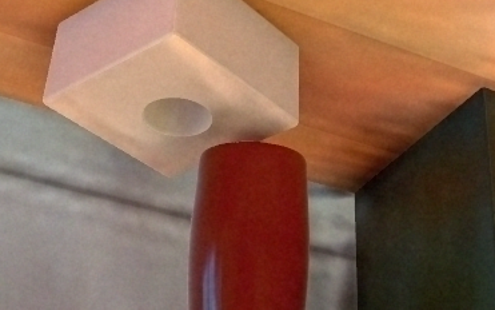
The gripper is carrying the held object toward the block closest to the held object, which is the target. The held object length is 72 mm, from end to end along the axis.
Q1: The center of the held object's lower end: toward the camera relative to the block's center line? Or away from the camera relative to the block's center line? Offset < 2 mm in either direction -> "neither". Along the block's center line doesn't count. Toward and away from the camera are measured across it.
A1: away

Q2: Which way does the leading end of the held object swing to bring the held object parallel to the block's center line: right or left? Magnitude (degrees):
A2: 0 deg

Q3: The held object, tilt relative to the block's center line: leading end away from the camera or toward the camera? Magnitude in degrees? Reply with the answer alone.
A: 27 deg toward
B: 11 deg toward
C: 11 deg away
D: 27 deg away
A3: B

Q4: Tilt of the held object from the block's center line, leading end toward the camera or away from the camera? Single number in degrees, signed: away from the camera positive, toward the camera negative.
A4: -11

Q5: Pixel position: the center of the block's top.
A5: [171, 115]

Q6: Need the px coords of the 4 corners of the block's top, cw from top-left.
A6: [38, 103], [173, 33], [301, 126], [169, 180]

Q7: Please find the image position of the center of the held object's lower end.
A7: [253, 159]

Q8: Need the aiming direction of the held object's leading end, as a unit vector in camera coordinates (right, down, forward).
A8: [0.04, -0.89, 0.46]

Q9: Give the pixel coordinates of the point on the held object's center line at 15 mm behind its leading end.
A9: [248, 252]

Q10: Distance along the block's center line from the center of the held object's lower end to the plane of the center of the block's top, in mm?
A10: 5.1 mm

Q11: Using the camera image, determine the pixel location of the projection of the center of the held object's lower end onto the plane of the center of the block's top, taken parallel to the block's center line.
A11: [254, 132]

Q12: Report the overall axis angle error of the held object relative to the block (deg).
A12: 11 deg
